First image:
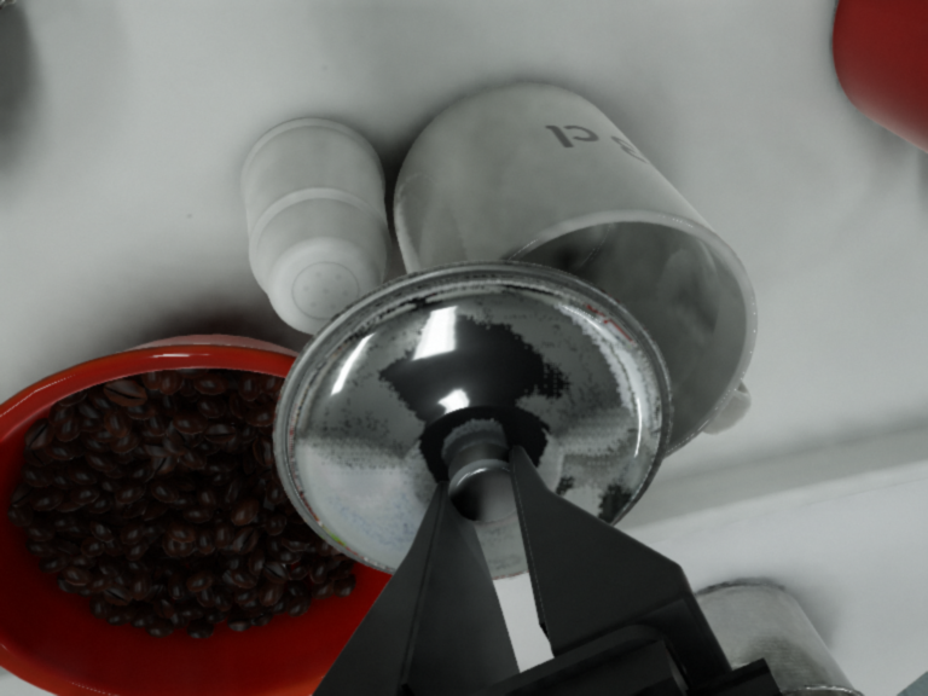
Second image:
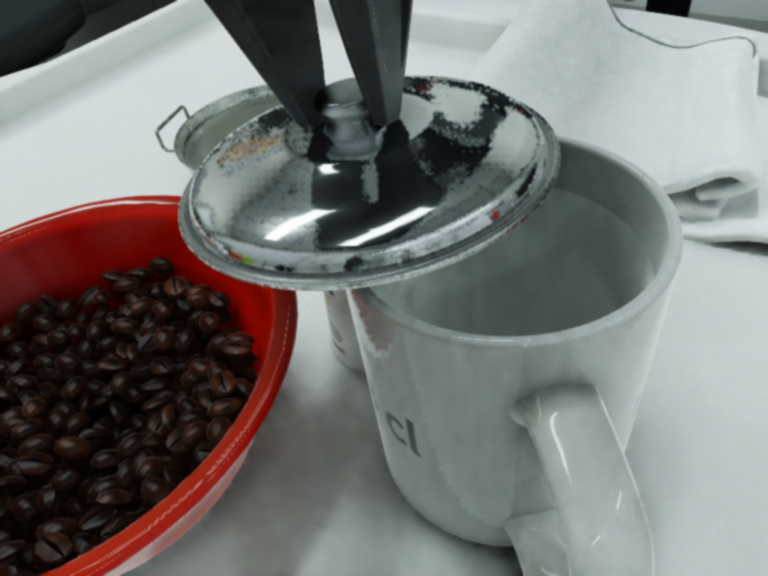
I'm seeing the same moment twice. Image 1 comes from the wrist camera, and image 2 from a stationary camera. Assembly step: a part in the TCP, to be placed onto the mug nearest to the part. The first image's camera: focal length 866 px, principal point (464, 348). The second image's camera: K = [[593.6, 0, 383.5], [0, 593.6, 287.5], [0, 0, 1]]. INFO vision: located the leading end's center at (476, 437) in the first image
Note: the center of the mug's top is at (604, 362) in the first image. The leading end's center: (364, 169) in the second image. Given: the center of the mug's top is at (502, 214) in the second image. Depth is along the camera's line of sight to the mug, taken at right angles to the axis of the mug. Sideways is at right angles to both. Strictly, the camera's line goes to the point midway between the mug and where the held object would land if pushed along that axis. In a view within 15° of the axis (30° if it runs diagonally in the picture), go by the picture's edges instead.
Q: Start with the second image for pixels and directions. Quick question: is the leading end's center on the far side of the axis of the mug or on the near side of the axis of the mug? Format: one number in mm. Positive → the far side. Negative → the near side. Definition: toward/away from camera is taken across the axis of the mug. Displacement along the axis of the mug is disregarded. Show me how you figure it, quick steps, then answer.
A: The second image: leading end at (364, 169), mug at (502, 214)
The first image: leading end at (476, 437), mug at (604, 362)
Let g be the gap along the axis, d the offset away from the second image's camera, and s the offset to the right in the second image
s ≈ -33.0 mm
In the second image it looks 11.1 mm out along the axis: 0.79 g + 0.6 d + 0.09 s = 11.1
In the first image it looks 0.3 mm out along the axis: 0.63 g - 0.76 d - 0.15 s = 0.3
Solving: g = 8.1 mm, d = 12.8 mm
=> 12.8
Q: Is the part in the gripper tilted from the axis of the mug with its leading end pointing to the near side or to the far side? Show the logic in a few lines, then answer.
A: If it were straight, the part would be seen about 58° from end-on
It's seen about 62° from end-on
Its tail end leans 62 - 58 = 4° to the far side, so its leading end points to the near side
=> near side
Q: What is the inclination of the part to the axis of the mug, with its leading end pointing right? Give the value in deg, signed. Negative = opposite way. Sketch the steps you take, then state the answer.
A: Leading end at (364, 169)
20 mm back along its center line: (348, 93)
If it were straight, that would be at (353, 94)
The difference has a component of 4.8 px left
At about 4.32 px/mm, that's 4.8 / 4.32 = 1.1 mm
Its tail end leans asin(1.1 / 20) = 3° that way, so its leading end points right
=> 3
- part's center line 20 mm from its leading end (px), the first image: (487, 493)
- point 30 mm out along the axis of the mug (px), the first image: (649, 438)
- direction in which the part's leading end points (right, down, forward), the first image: [-0.11, -0.53, 0.84]
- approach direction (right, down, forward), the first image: [-0.19, -0.53, 0.82]
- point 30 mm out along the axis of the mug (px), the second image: (506, 98)
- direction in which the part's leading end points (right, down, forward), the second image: [0.17, 0.75, 0.64]
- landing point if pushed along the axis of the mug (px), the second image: (369, 194)
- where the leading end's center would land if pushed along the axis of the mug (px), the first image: (470, 417)
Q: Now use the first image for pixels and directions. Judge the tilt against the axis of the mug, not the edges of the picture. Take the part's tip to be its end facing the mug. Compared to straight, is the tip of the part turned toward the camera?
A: No
